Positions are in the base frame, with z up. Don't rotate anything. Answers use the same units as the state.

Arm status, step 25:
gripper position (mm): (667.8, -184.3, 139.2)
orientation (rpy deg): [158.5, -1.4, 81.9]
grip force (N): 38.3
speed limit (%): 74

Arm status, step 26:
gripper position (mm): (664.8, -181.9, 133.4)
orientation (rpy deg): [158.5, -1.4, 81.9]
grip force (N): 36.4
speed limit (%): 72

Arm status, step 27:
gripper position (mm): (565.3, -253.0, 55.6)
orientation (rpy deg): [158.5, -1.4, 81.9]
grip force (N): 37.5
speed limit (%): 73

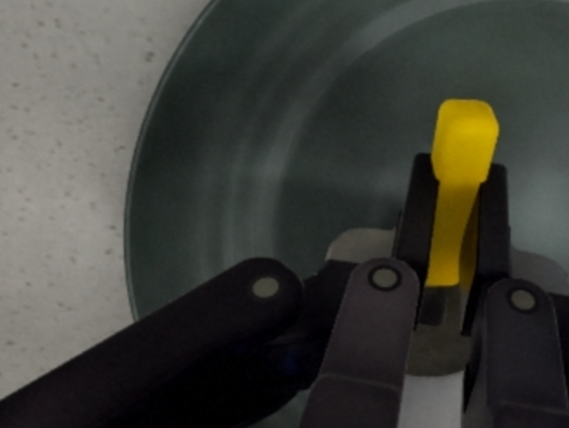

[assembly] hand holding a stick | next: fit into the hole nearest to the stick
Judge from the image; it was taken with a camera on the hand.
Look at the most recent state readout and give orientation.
[158.5, -1.4, 81.9]
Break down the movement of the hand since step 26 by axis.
(-99.5, -71.1, -77.8)
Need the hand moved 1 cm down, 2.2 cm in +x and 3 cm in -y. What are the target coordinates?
(587.3, -283.0, 45.6)
